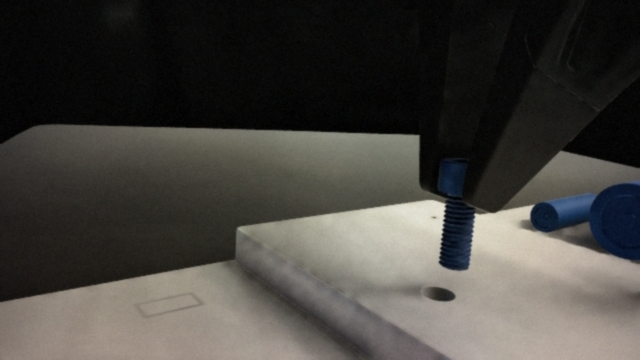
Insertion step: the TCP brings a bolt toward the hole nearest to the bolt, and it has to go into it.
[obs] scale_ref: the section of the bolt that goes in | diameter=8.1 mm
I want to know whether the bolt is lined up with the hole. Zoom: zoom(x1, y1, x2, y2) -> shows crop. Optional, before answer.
zoom(330, 130, 540, 340)
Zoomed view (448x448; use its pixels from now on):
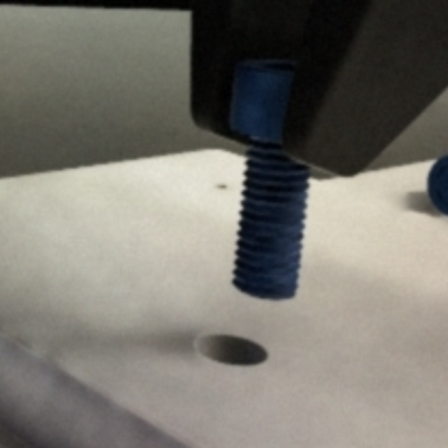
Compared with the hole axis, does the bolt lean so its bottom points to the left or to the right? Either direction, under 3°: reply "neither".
neither
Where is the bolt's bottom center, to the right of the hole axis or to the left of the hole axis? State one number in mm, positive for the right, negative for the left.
3.1
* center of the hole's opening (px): [230, 348]
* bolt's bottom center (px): [264, 289]
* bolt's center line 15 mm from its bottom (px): [276, 174]
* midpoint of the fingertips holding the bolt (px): [280, 156]
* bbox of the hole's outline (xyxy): [194, 334, 266, 364]
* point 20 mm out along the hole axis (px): [249, 198]
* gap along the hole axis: 7.8 mm
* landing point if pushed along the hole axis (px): [256, 346]
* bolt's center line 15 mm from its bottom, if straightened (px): [278, 175]
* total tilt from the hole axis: 1°
